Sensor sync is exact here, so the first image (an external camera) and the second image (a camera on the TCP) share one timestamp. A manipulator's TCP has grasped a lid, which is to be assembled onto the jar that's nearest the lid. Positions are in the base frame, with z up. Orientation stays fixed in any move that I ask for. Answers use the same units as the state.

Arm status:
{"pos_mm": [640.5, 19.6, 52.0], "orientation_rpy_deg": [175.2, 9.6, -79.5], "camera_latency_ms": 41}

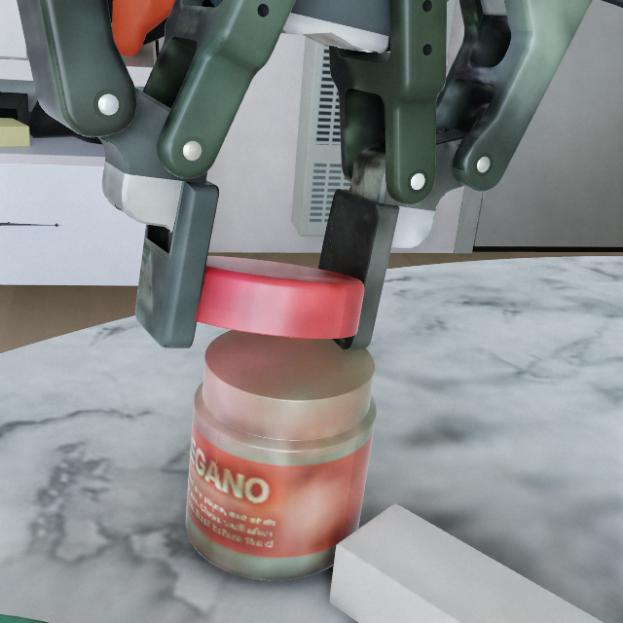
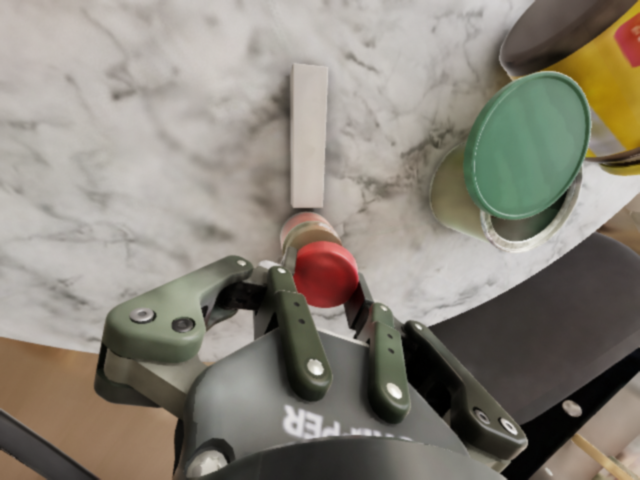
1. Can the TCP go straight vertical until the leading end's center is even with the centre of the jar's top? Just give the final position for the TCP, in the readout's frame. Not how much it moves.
[640.5, 19.6, 43.0]
